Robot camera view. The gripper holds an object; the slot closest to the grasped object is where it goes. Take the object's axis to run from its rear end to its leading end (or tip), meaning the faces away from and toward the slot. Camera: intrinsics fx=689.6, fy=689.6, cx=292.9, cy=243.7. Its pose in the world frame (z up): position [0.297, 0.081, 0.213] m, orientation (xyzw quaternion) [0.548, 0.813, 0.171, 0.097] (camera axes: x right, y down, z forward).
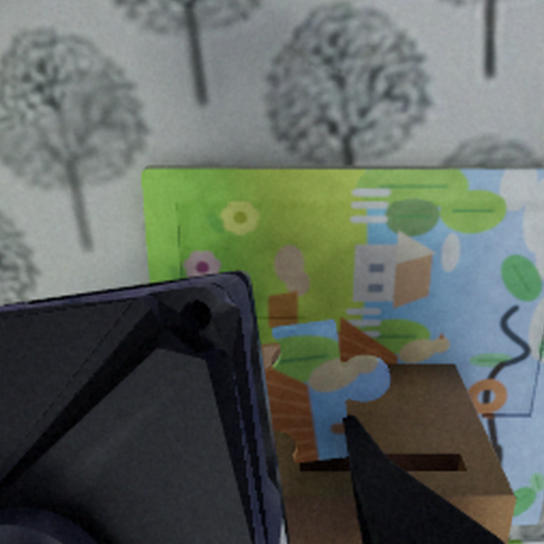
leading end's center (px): [274, 463]
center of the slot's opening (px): [382, 462]
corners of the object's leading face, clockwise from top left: [198, 469], [351, 452], [352, 458], [198, 475]
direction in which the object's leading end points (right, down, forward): [0.11, 0.90, 0.42]
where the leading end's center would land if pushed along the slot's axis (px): [274, 482]
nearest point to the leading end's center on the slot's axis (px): [383, 444]
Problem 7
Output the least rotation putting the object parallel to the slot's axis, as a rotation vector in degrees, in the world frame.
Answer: [1, -2, -8]
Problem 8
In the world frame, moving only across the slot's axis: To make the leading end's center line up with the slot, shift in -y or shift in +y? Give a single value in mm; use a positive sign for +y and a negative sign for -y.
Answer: 28.9
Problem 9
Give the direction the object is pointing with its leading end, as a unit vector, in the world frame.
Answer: [0.87, 0.49, -0.04]
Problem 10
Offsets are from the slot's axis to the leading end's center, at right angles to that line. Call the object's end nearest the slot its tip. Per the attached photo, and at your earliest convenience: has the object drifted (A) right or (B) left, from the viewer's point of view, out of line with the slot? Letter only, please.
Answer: B
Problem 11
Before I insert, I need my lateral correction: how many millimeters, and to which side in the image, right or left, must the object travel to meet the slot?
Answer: 29.8 mm, right
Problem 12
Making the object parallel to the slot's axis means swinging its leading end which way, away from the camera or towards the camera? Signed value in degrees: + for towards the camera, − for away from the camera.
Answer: 3.0
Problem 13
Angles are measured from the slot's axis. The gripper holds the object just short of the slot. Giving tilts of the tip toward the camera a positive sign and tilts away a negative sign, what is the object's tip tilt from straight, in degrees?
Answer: -3.0°
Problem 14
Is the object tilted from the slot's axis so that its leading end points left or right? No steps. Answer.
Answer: right
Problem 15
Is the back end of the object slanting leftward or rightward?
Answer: It slants leftward.
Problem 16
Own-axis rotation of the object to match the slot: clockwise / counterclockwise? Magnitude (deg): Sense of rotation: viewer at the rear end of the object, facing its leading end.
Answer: 0.0°
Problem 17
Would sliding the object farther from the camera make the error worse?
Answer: No
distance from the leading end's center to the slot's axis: 32.0 mm
